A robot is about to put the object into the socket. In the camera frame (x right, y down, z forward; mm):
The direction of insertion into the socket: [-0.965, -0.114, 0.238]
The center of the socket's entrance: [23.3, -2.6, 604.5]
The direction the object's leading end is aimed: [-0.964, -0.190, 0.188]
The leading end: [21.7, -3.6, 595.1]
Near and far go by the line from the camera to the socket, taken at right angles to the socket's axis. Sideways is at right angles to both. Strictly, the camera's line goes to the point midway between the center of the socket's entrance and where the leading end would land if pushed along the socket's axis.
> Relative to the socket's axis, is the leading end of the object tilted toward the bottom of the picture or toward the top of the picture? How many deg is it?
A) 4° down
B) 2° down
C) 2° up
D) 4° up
D
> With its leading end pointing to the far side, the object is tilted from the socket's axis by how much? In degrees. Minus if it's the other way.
-3
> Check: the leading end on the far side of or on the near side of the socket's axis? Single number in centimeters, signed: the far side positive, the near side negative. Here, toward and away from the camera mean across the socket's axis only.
-0.95
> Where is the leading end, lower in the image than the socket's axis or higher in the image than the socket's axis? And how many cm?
higher, 0.09 cm
